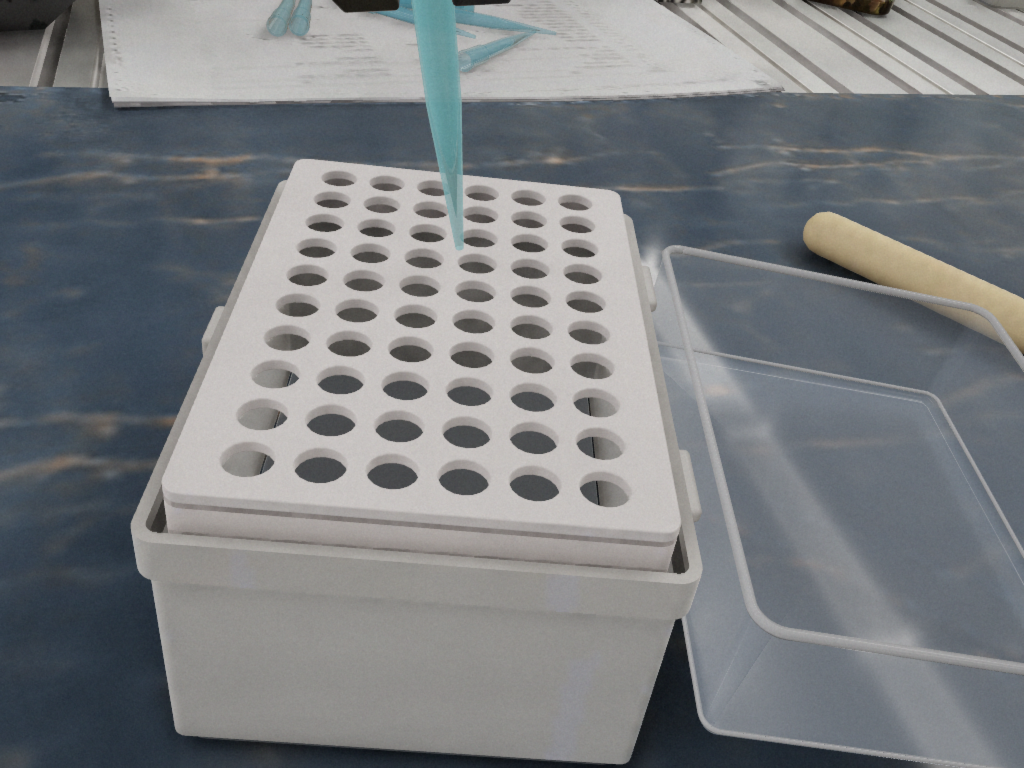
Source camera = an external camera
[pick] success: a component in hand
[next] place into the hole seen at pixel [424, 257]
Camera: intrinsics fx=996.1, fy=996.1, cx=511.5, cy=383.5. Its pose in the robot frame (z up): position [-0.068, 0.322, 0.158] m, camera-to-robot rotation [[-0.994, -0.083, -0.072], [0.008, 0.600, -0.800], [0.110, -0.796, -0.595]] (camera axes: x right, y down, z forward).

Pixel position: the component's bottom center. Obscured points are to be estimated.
x=459, y=248

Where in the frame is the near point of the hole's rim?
x=423, y=267

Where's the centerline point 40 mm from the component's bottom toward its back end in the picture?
x=438, y=54

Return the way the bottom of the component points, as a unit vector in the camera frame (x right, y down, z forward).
[0.05, 0.71, 0.70]

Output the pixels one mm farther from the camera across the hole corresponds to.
2.5

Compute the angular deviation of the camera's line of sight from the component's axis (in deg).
53°

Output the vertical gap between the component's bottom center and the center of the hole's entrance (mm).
4.1 mm

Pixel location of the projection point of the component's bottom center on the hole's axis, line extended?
x=425, y=239

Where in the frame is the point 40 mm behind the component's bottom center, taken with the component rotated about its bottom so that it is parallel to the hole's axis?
x=478, y=42

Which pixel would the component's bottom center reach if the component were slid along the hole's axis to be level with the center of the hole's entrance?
x=457, y=266

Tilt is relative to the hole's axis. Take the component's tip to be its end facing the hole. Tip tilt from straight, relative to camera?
8° away from the camera.

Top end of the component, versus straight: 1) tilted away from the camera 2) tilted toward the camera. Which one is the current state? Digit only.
2

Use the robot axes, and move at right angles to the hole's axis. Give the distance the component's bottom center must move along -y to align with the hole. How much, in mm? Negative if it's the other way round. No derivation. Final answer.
2.2

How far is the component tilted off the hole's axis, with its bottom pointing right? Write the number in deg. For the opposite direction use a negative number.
9

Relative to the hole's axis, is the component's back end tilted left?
yes

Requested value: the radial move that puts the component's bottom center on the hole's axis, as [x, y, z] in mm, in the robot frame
[6.8, -2.2, 0.0]

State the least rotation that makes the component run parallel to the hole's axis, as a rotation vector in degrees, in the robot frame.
[8, -9, 0]

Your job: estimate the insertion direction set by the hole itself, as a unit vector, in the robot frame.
[0.00, 0.00, -1.00]

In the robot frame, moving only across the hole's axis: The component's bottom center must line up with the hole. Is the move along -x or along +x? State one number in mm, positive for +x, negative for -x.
6.8

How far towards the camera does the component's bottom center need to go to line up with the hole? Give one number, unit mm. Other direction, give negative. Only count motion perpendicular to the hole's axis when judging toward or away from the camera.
-2.2

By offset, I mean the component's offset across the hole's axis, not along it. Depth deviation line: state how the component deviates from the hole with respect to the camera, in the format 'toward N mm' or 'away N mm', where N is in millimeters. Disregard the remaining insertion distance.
toward 2.2 mm
